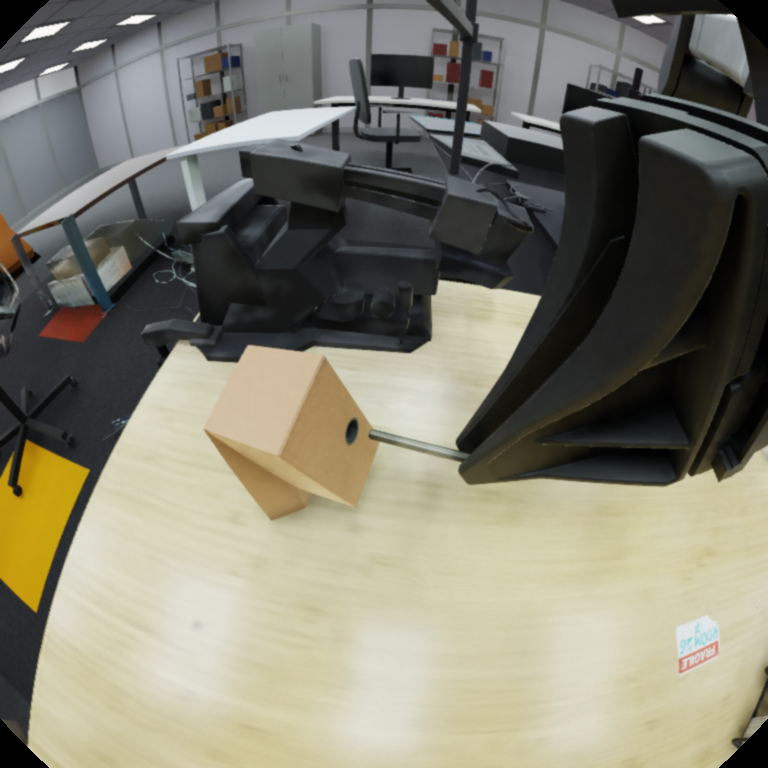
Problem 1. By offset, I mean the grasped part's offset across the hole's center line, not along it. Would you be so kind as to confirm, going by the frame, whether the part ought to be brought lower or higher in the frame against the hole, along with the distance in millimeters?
Lower, 0.8 mm

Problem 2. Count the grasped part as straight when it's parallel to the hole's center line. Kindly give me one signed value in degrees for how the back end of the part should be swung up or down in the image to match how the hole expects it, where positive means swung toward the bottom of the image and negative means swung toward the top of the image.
-2°

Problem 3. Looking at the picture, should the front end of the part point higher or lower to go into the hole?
lower

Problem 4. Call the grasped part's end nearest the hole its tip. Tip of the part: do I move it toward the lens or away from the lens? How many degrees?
Away from the lens, 4°

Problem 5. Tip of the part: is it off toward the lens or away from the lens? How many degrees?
Toward the lens, 4°
